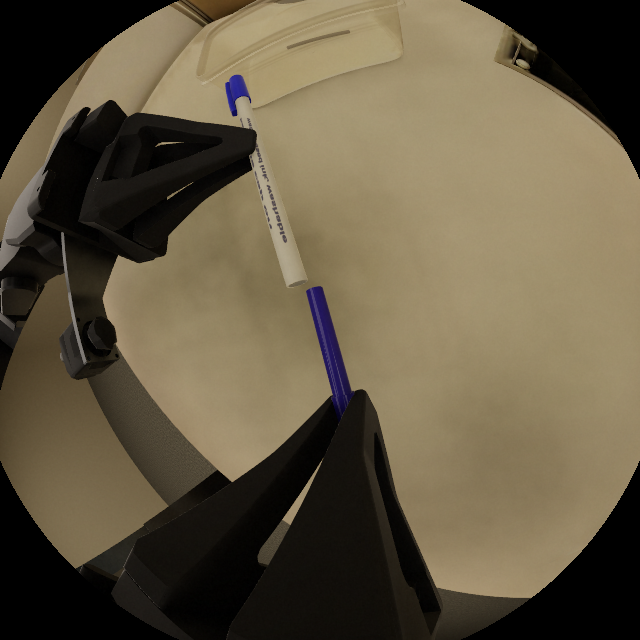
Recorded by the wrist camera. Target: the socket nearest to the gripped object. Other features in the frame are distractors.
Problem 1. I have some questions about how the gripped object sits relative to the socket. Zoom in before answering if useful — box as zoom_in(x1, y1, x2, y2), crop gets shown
zoom_in(220, 250, 390, 420)
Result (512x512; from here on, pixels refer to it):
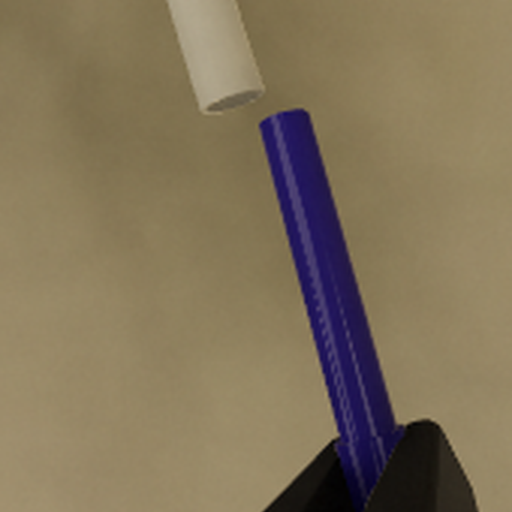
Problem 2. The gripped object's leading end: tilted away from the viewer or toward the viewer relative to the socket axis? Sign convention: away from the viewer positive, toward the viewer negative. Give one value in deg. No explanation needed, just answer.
+8
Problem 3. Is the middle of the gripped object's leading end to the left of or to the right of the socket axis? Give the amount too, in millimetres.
5.1 mm right
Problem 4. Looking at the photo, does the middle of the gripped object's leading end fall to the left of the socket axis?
No
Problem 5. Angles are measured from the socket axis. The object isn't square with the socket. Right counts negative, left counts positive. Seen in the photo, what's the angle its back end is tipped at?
3°
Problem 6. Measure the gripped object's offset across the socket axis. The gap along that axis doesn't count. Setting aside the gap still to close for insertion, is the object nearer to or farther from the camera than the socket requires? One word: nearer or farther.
nearer
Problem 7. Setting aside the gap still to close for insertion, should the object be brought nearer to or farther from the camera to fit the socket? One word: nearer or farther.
farther
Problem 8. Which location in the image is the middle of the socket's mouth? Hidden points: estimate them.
(232, 102)
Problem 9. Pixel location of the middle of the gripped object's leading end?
(284, 119)
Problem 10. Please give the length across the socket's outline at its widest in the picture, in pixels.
56
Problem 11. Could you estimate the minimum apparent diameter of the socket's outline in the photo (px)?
12
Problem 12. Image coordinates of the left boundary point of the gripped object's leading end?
(258, 126)
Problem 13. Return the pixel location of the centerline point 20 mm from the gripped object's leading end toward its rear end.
(330, 289)
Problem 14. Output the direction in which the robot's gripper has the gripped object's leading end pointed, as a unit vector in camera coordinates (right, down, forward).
[-0.25, -0.95, 0.19]
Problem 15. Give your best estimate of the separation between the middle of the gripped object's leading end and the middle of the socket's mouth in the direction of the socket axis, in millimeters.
4.9
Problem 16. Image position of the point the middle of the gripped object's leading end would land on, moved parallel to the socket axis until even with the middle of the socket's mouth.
(271, 80)
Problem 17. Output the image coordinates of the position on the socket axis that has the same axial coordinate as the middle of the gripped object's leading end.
(244, 139)
